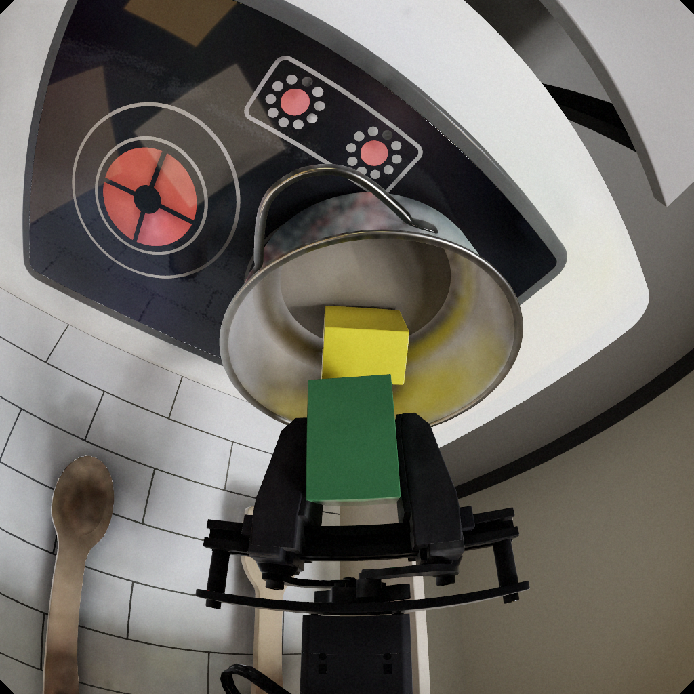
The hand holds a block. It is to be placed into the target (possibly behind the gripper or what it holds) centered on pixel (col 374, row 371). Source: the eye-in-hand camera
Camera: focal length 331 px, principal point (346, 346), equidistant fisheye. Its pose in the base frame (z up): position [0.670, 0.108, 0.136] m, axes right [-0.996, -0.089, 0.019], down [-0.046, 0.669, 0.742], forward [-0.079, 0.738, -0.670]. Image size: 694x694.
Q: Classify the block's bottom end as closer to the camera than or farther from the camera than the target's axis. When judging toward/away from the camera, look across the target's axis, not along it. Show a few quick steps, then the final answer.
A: Leading end at (354, 398), target at (374, 371)
Gap along the axis ≈ 13.7 mm
Pushed straight in, it lands at (353, 368)
Its miss has a component of 3.5 px closer to the camera
Scale that way ≈ 1.58 px/mm
Offset = 3.5 / 1.58 = 2.2 mm
=> closer
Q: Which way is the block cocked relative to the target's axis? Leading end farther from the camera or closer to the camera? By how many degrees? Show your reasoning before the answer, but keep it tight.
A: If it were straight, the block would be seen about 57° from end-on
It's seen about 69° from end-on
Its rear end leans 69 - 57 = 12° farther from the camera, so its leading end points closer to the camera
=> 12 degrees closer
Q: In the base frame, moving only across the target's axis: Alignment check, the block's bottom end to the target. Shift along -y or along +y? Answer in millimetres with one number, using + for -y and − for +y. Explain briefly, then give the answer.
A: Move right ≈ 8.2 mm, along [-0.99, -0.17, 0.00]
Move farther from the camera ≈ 2.2 mm, along [-0.17, 0.99, 0.00]
y: 8.2 × -0.17 + 2.2 × 0.99 = 0.8 mm
=> -0.8
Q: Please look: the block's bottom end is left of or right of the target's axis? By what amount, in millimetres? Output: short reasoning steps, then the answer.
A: Leading end at (354, 398), target at (374, 371)
Gap along the axis ≈ 13.7 mm
Pushed straight in, it lands at (353, 368)
Its miss has a component of 21.1 px left
Scale that way ≈ 2.56 px/mm
Offset = 21.1 / 2.56 = 8.2 mm
=> 8.2 mm left
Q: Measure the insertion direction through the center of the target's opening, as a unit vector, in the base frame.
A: [0.00, 0.00, -1.00]
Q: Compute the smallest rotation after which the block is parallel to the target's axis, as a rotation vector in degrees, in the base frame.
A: [12, 1, 0]
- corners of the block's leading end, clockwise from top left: (307, 379), (390, 373), (389, 412), (327, 416)
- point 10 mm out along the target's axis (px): (376, 392)
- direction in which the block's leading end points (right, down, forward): [-0.03, -0.86, 0.50]
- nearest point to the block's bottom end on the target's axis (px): (377, 400)
